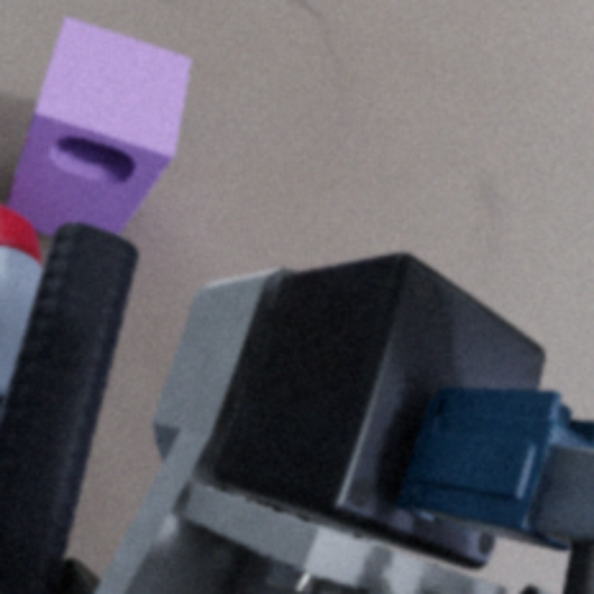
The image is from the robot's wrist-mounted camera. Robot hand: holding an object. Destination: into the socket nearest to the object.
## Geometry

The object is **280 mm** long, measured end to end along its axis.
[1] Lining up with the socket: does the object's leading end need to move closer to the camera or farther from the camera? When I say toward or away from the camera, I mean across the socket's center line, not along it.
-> Farther
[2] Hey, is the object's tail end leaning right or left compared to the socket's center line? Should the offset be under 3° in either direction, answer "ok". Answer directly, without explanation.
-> ok
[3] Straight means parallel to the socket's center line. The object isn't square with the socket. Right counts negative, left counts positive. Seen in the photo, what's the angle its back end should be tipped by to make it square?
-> -2°
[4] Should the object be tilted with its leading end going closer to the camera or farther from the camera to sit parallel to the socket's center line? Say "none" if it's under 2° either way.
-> Closer
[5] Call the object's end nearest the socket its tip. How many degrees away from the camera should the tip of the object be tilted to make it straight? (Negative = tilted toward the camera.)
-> -10°
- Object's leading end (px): (95, 244)
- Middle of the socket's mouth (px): (92, 161)
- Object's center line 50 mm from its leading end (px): (60, 377)
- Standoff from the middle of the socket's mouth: 37 mm
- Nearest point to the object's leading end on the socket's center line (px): (70, 249)
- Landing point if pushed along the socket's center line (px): (116, 154)
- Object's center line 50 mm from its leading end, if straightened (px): (62, 387)
